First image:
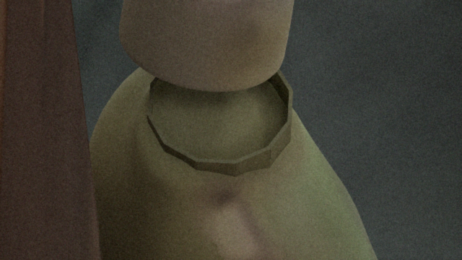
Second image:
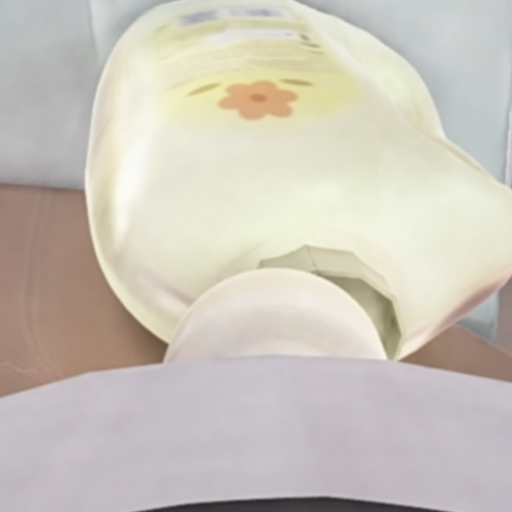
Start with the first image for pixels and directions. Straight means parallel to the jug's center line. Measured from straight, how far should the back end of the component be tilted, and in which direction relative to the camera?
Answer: 20°, toward the camera
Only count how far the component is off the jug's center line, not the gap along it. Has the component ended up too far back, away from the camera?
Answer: Yes
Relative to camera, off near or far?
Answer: Far
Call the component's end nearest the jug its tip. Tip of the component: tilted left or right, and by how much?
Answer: Left by 10°
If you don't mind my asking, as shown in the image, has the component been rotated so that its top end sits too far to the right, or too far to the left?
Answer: Its top end sits 10° too far to the right.
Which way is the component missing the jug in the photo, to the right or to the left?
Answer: It's missing it to the left.
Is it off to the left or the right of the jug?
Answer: left
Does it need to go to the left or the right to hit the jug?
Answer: right
